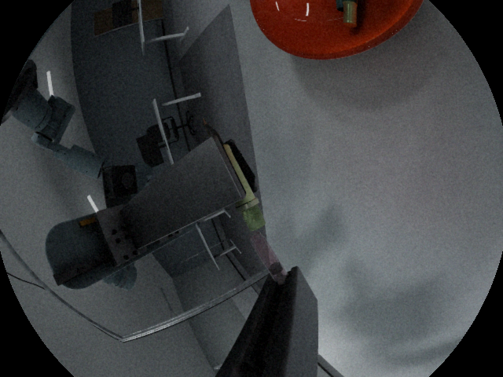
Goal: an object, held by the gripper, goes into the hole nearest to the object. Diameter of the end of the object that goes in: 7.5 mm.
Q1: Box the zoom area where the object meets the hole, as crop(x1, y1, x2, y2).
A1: crop(220, 190, 320, 290)
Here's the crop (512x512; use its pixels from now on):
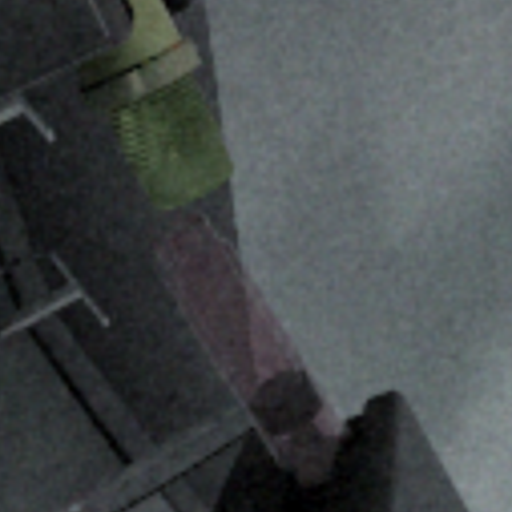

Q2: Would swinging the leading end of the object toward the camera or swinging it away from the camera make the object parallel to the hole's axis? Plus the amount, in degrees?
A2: away, 3°
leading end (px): (177, 229)
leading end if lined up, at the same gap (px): (207, 214)
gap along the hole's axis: 3 mm
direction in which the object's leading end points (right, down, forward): [-0.50, -0.86, -0.05]
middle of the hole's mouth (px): (195, 189)

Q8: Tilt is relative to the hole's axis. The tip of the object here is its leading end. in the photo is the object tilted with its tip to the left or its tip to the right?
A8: left

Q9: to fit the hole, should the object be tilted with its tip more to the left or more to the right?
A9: right
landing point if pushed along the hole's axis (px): (164, 204)
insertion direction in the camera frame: [-0.44, -0.90, 0.01]
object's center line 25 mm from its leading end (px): (301, 428)

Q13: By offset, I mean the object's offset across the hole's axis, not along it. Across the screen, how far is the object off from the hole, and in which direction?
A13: 3 mm to the left

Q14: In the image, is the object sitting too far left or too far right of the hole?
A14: Left
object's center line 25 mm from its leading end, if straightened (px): (287, 443)
